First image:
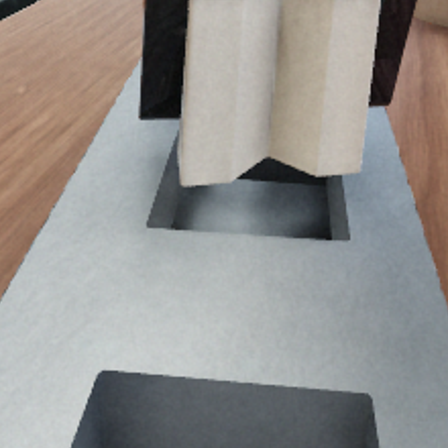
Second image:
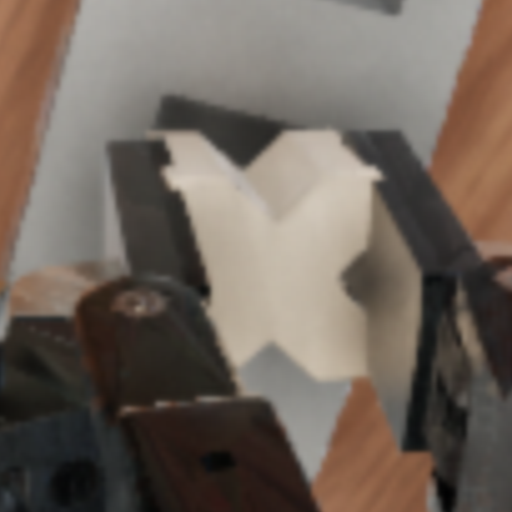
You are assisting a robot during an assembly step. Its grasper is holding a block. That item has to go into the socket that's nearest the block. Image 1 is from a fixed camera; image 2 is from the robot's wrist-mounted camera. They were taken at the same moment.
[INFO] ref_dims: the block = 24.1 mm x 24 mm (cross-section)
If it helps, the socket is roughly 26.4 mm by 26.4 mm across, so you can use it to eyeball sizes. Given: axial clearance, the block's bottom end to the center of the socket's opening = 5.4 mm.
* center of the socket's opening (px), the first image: [254, 163]
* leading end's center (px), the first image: [256, 130]
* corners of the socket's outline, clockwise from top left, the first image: [186, 105], [333, 116], [351, 243], [144, 227]
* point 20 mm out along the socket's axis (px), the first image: [260, 44]
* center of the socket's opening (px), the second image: [232, 212]
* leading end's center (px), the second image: [238, 224]
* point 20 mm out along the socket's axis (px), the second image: [249, 272]
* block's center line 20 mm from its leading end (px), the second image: [266, 269]
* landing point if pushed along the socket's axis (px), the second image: [234, 209]
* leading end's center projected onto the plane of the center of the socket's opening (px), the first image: [255, 161]
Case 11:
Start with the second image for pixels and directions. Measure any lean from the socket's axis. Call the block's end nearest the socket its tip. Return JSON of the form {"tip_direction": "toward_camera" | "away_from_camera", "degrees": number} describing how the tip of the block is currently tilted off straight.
{"tip_direction": "away_from_camera", "degrees": 5}
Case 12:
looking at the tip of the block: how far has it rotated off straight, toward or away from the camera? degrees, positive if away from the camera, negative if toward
+5°
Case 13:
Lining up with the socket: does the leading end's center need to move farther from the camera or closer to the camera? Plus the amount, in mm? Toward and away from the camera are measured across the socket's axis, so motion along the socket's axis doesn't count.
0 mm
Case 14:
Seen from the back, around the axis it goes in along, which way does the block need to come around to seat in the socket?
Clockwise
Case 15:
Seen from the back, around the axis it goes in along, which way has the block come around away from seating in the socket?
Counterclockwise
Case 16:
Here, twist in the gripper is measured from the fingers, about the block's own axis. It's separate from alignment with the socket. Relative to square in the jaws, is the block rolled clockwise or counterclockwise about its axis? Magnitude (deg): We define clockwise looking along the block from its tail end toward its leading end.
clockwise, 1°
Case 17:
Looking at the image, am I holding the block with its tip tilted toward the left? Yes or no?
Yes
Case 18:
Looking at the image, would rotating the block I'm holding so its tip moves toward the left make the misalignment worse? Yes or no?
Yes
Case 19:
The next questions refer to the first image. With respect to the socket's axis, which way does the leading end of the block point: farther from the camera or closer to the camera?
closer
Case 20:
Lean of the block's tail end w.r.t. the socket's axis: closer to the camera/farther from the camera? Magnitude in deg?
farther, 7°
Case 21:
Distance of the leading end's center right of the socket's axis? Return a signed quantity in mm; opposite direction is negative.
0
